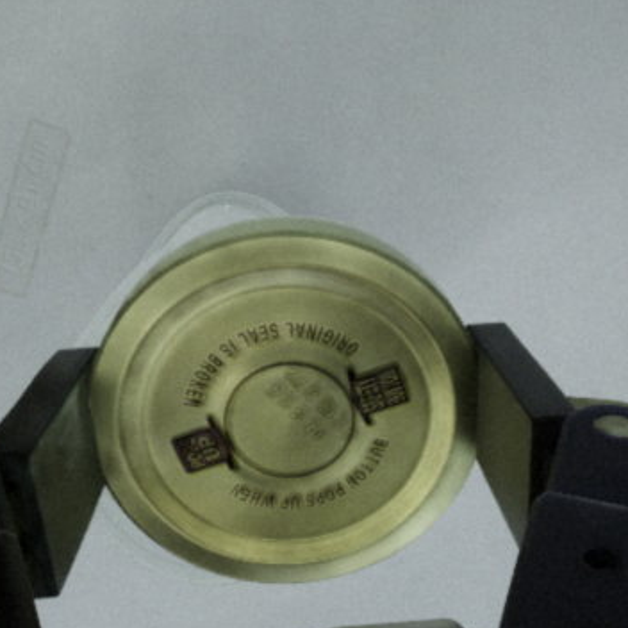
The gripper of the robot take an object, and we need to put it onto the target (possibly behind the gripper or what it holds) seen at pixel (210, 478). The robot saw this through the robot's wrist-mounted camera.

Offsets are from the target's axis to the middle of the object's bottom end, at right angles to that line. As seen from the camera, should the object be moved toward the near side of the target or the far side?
far

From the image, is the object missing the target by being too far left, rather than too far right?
No

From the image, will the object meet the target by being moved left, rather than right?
Yes

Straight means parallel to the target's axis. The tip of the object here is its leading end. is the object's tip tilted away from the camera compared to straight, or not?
no

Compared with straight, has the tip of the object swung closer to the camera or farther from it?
closer

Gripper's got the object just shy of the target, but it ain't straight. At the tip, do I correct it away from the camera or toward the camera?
Away
